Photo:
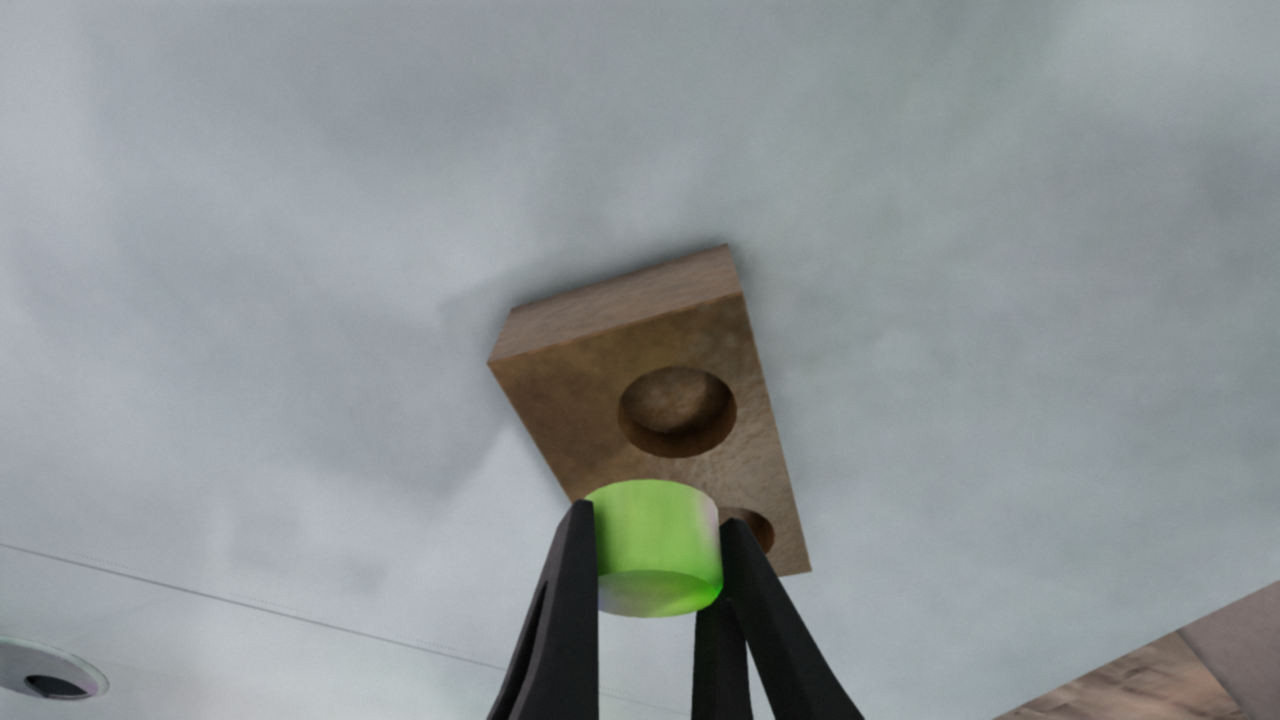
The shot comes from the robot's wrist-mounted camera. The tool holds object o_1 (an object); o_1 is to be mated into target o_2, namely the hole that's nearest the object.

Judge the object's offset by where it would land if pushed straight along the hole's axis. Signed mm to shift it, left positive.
-7 mm
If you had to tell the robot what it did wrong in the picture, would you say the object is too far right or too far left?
I'd say it's too far left.
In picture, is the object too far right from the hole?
No
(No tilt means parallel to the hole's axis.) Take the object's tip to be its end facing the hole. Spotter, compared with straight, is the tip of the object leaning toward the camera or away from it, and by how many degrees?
Toward the camera, 13°
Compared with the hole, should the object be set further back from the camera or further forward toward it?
Further forward
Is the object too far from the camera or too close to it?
Too far from the camera, by 4 mm.
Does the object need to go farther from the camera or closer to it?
Closer to the camera, by 4 mm.
